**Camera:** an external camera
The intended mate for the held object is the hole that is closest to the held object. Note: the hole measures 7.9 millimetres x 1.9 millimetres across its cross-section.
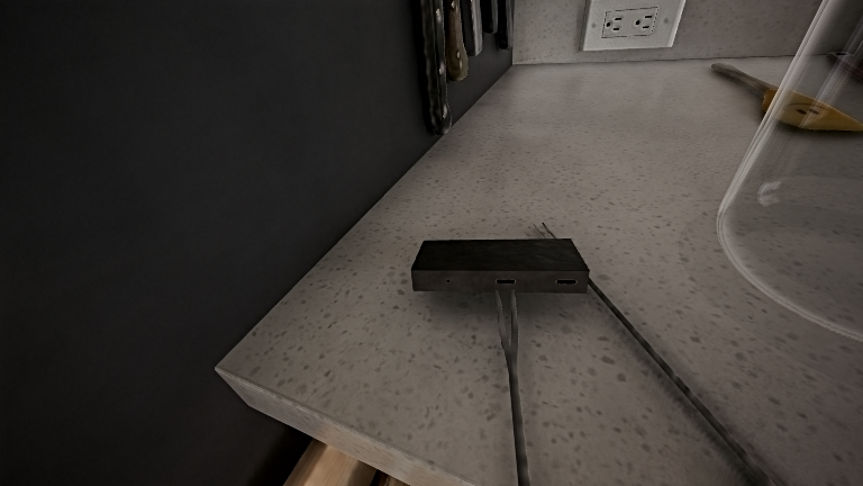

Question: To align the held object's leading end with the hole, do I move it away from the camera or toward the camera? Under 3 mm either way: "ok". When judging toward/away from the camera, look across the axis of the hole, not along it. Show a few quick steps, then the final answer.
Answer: Leading end at (504, 290), hole at (505, 281)
Gap along the axis ≈ 18.2 mm
Pushed straight in, it lands at (502, 268)
Its miss has a component of 13.7 px toward the camera
Scale that way ≈ 2.04 px/mm
Offset = 13.7 / 2.04 = 6.7 mm
So: Away

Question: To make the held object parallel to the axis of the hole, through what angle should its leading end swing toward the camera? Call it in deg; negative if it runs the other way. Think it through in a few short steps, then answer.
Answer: If it were straight, the held object would be seen about 32° from end-on
It's seen about 42° from end-on
Its tail end leans 42 - 32 = 10° away from the camera, so its leading end points toward the camera
So: -10

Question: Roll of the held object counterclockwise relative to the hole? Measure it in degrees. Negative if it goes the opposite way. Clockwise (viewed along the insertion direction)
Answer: +2

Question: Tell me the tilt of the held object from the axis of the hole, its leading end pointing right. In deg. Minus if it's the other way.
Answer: 0

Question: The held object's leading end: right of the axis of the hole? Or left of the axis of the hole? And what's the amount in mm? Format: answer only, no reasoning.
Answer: 0.7 mm left
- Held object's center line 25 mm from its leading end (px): (510, 343)
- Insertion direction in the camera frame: [0.15, -0.40, 0.90]
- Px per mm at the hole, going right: 2.4
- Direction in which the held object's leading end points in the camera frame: [0.12, -0.55, 0.83]
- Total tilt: 10°
